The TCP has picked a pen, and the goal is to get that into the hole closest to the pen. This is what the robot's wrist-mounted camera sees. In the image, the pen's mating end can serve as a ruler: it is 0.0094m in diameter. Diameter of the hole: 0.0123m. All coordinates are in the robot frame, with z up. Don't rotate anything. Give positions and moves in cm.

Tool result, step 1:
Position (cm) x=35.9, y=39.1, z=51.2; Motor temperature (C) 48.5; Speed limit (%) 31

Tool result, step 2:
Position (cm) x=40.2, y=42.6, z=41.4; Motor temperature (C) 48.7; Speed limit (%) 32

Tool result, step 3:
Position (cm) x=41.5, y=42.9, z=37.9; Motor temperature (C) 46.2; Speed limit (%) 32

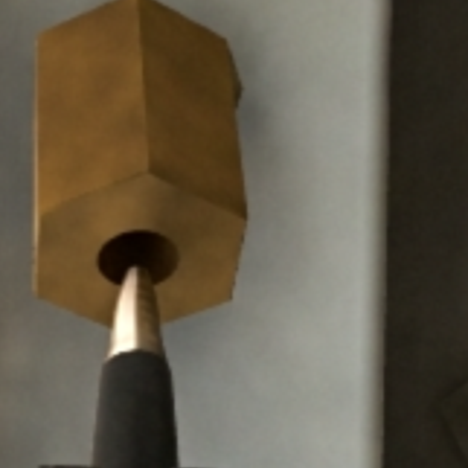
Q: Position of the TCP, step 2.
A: x=40.2, y=42.6, z=41.4
